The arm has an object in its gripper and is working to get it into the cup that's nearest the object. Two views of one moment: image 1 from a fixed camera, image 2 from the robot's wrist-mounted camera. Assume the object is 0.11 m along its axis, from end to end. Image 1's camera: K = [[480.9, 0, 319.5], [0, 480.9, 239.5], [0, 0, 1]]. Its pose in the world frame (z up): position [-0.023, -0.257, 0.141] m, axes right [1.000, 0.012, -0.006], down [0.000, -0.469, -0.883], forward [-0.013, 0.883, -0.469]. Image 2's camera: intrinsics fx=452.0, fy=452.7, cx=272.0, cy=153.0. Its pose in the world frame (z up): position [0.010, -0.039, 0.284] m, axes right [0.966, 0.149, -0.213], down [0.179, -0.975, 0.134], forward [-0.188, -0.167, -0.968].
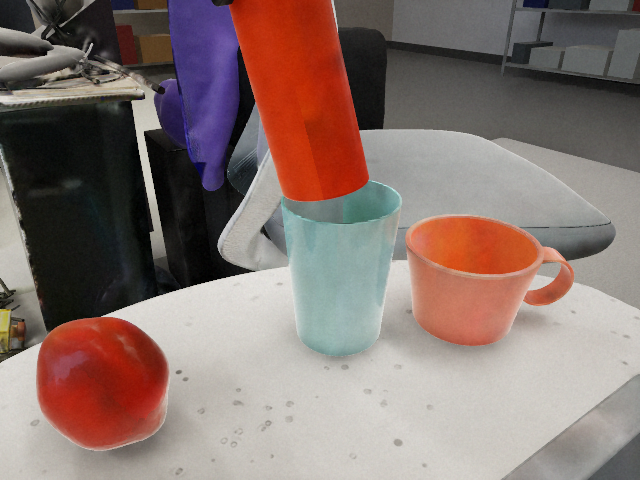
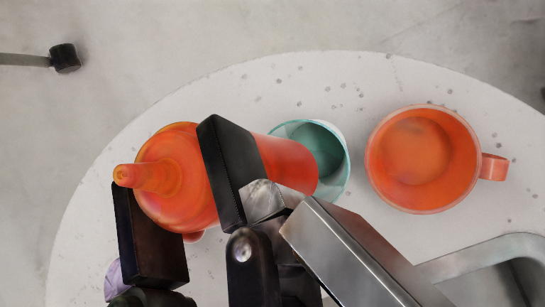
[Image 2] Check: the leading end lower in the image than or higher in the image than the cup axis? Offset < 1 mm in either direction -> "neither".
lower
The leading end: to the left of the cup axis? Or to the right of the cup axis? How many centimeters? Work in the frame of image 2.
0.66 cm left
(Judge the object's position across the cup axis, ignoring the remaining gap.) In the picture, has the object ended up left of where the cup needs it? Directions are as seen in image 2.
Yes
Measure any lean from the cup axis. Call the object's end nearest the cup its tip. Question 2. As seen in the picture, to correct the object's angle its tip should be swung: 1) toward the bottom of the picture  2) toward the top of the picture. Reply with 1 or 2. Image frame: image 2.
2
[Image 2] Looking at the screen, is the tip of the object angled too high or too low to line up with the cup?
Too low
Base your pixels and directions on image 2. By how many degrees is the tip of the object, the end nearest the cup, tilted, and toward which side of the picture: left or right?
9° to the right
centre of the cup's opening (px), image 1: (341, 198)
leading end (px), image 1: (325, 186)
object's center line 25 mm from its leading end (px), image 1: (314, 122)
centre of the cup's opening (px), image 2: (300, 167)
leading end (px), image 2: (285, 174)
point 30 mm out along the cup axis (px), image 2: (290, 179)
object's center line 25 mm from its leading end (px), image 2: (265, 178)
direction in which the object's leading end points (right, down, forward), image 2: [0.36, -0.02, 0.93]
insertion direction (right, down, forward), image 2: [0.21, -0.13, 0.97]
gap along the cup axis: 0.62 cm
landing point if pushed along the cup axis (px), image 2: (287, 172)
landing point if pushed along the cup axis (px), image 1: (325, 201)
